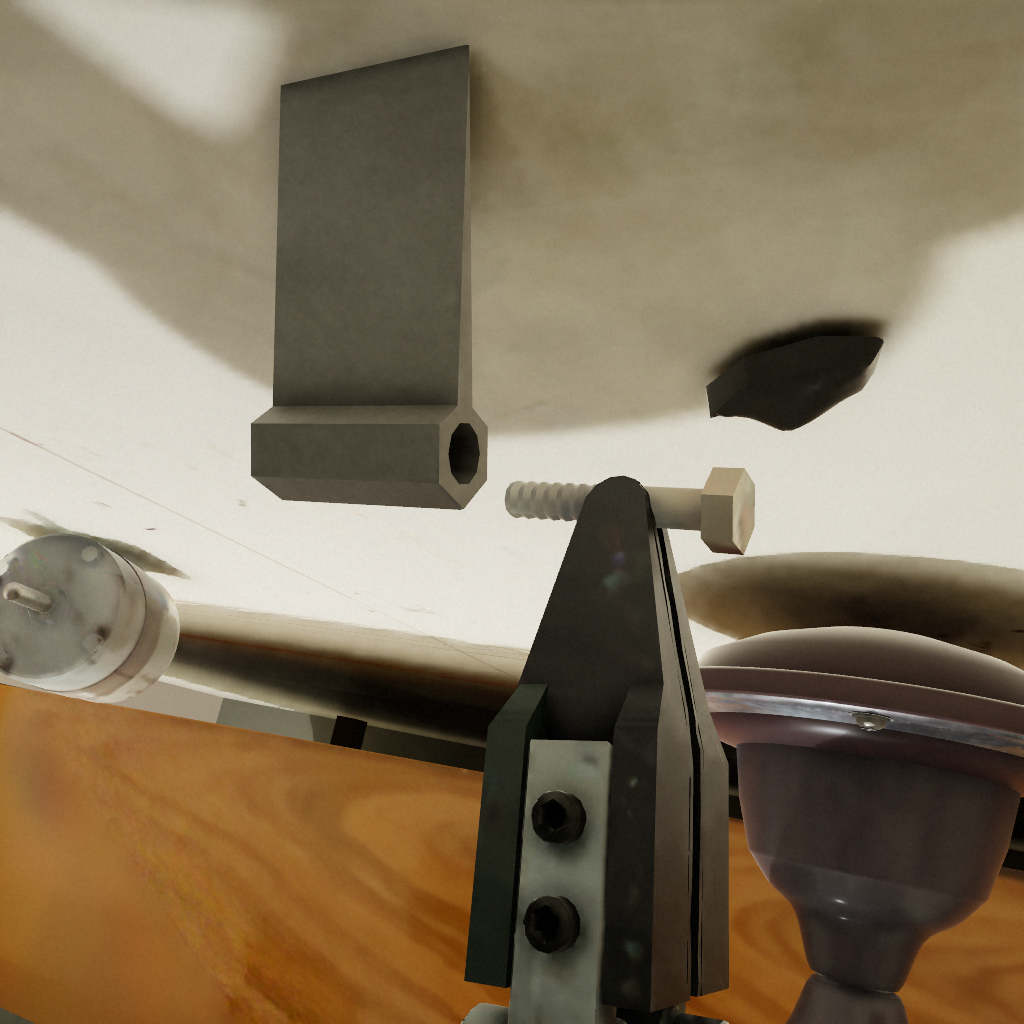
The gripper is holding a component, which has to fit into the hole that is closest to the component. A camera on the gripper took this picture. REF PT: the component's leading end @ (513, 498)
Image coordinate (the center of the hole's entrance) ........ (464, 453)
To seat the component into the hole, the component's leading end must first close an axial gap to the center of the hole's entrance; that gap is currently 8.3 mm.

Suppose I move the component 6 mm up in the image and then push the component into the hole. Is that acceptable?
Not yet. Swing the component's rear end 4 deg farther from the camera, pivoting on its leading end. Then make that move, and push it straight in.
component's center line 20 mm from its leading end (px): (643, 506)
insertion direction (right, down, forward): [-0.89, -0.05, 0.45]
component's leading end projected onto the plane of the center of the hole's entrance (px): (463, 496)
